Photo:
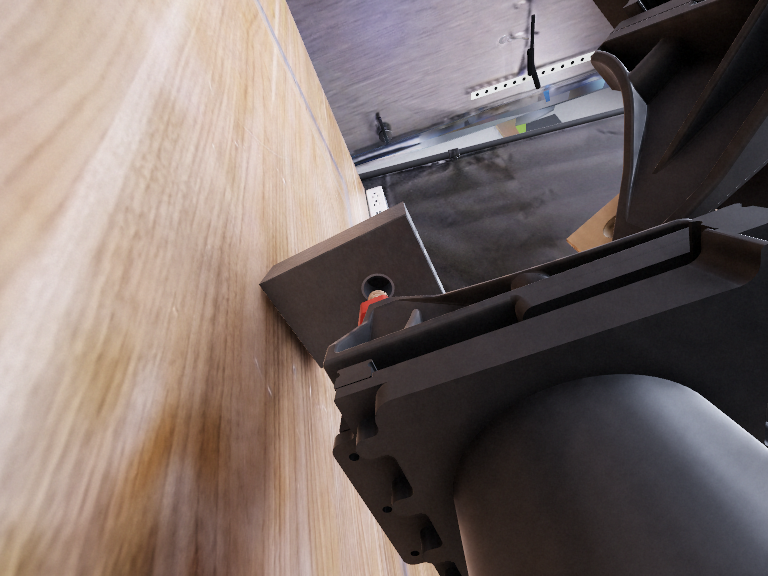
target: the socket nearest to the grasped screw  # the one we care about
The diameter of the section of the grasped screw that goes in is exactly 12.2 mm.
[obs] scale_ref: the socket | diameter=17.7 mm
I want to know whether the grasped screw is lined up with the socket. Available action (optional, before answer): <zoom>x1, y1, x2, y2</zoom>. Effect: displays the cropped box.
<zoom>320, 250, 420, 350</zoom>
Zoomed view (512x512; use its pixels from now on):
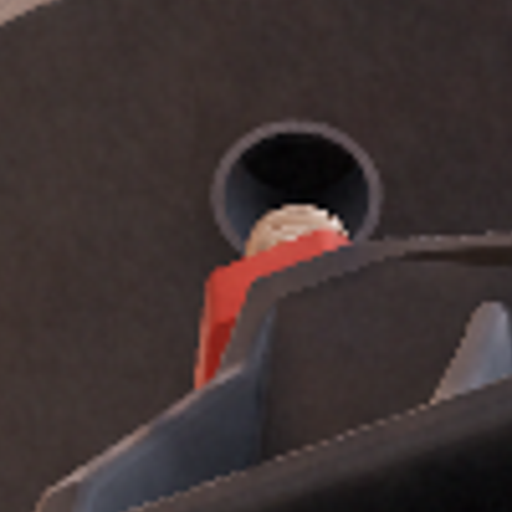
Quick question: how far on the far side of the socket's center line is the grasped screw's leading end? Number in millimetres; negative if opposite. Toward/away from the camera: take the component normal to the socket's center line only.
3.2
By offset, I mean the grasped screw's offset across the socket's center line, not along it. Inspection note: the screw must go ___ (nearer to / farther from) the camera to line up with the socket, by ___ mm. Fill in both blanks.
Nearer to, 3.2 mm
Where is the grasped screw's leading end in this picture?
(297, 249)
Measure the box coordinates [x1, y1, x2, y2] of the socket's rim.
[223, 131, 369, 262]
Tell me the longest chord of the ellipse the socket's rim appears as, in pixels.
146 px
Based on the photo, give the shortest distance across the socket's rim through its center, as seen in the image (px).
130 px
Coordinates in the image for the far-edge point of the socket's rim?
(294, 262)
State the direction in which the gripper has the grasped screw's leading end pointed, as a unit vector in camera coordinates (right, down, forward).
[-0.08, -0.40, 0.91]
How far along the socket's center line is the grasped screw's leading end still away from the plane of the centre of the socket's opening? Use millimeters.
6.9 mm
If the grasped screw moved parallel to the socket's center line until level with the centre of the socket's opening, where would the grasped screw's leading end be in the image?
(297, 221)
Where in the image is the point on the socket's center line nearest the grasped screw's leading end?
(295, 224)
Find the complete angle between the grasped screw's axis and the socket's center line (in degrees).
5°
